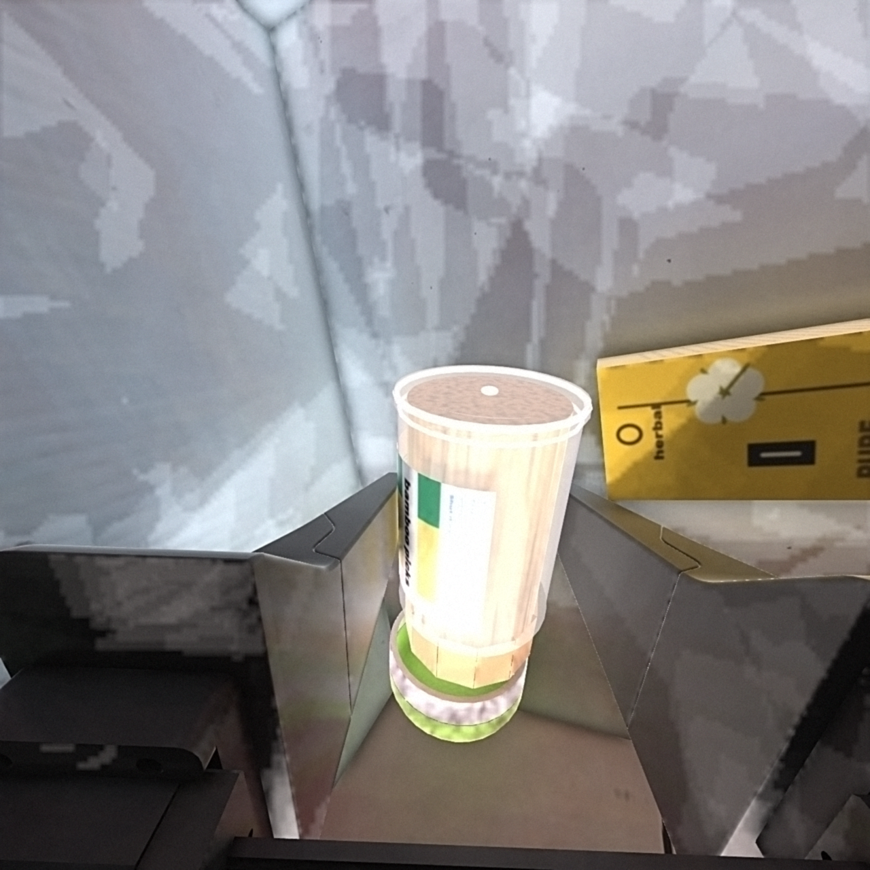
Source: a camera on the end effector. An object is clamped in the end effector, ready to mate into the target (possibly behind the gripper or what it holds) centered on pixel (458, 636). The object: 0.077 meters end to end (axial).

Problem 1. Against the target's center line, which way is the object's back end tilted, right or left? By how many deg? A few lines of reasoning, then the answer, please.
Leading end at (468, 623)
50 mm back along its center line: (480, 488)
If it were straight, that would be at (482, 476)
The difference has a component of 0.6 px left
At about 3.78 px/mm, that's 0.6 / 3.78 = 0.2 mm
Its back end leans asin(0.2 / 50) = 0° that way
=> 0°
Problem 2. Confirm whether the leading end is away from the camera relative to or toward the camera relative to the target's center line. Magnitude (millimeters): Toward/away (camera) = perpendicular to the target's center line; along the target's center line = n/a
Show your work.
Leading end at (468, 623), target at (458, 636)
Gap along the axis ≈ 9.0 mm
Pushed straight in, it lands at (466, 645)
Its miss has a component of 7.5 px toward the camera
Scale that way ≈ 2.51 px/mm
Offset = 7.5 / 2.51 = 3.0 mm
=> Toward, 3.0 mm
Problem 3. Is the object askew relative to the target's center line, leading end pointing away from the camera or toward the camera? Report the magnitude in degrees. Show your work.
If it were straight, the object would be seen about 46° from end-on
It's seen about 39° from end-on
Its back end leans 46 - 39 = 7° toward the camera, so its leading end points away from the camera
=> Away, 7°
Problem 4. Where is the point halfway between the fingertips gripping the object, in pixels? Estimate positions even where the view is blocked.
(468, 492)
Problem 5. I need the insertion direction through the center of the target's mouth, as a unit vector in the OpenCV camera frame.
[-0.05, 0.96, 0.29]
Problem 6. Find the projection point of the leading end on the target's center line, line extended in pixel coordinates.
(460, 614)
